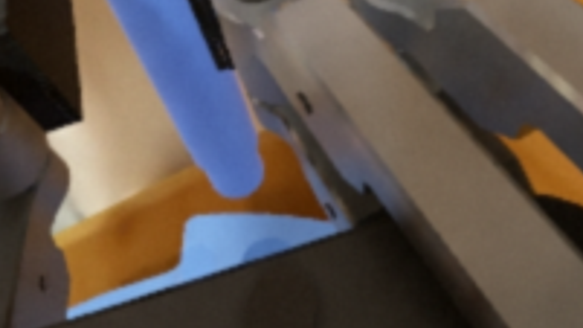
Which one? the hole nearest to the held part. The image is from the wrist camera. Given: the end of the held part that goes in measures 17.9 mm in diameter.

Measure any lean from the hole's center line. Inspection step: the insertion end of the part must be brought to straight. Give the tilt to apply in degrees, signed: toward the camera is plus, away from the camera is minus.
12°
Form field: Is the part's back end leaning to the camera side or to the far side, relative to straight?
The back end leans 12° to the camera side.
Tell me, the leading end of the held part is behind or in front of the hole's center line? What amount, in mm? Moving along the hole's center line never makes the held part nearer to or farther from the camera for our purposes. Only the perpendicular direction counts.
Behind, 13.5 mm
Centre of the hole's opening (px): [267, 261]
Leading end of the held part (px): [237, 173]
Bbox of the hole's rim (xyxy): [241, 237, 294, 288]
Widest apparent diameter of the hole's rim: 55 px
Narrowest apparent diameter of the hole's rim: 49 px
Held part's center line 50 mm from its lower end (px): [199, 88]
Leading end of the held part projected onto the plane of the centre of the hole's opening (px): [261, 227]
